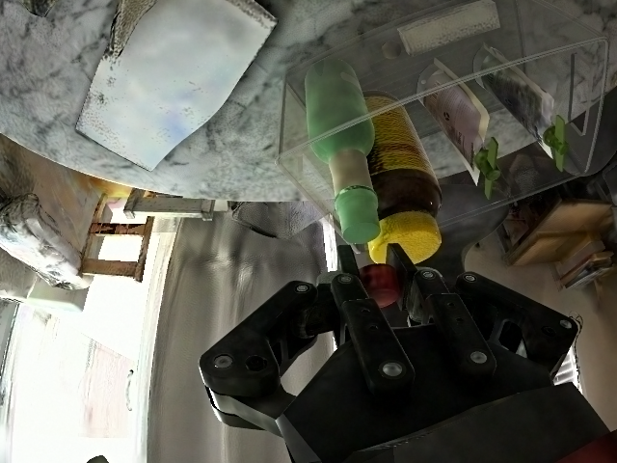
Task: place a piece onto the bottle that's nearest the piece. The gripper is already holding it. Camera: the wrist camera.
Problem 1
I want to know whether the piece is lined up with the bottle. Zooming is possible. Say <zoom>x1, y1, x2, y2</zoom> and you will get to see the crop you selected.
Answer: <zoom>300, 200, 450, 350</zoom>
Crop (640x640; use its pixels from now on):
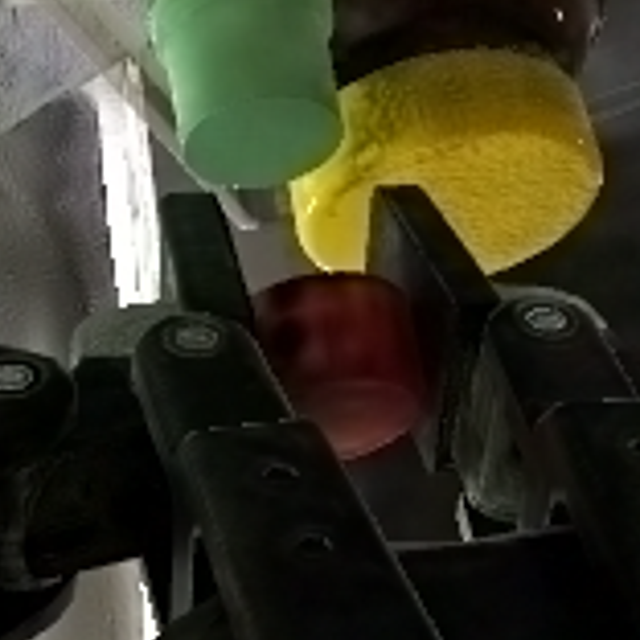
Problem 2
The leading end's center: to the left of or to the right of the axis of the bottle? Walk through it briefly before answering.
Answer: Leading end at (312, 325), bottle at (263, 144)
Gap along the axis ≈ 26.6 mm
Pushed straight on, it lands at (281, 143)
Its miss has a component of 17.5 px right
Scale that way ≈ 7.63 px/mm
Offset = 17.5 / 7.63 = 2.3 mm
So: Right
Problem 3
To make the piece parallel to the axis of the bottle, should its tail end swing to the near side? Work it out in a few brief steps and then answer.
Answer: Leading end at (312, 325)
10 mm back along its center line: (325, 398)
If it were straight, that would be at (324, 401)
The difference has a component of 2.9 px to the near side
At about 3.19 px/mm, that's 2.9 / 3.19 = 0.9 mm
Its tail end leans asin(0.9 / 10) = 5° that way, so its leading end points to the far side
So: No
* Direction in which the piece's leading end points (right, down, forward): [-0.04, -0.76, 0.64]
